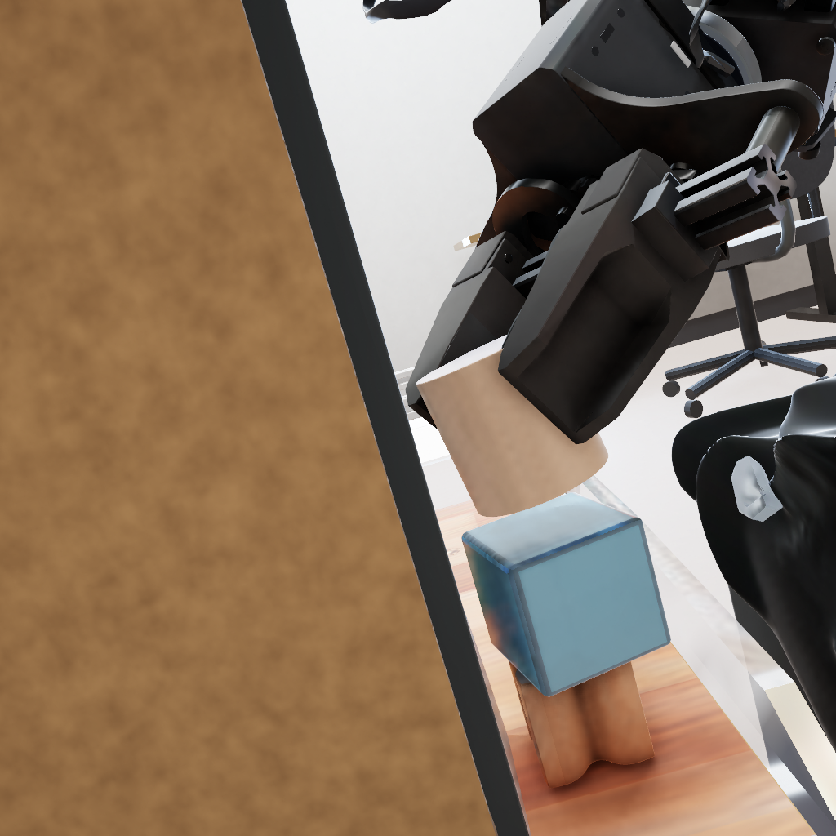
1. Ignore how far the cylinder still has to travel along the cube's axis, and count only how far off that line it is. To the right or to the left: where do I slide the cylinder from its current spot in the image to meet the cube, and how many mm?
To the left, 2 mm

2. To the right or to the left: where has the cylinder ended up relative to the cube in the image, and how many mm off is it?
To the right, 2 mm

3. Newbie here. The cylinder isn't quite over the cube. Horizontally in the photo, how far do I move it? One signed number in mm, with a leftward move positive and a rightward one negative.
+2 mm

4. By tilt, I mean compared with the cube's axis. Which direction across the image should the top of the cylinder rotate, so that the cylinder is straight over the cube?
Right

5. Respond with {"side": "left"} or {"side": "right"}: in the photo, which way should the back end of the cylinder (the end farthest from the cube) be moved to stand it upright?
{"side": "right"}

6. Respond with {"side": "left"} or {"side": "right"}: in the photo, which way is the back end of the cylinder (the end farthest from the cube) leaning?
{"side": "left"}

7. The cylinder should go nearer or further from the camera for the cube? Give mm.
Further, 4 mm.

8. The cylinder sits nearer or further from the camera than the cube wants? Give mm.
Nearer, 4 mm.

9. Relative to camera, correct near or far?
Far

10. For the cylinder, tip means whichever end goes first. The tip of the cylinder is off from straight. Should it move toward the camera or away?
away
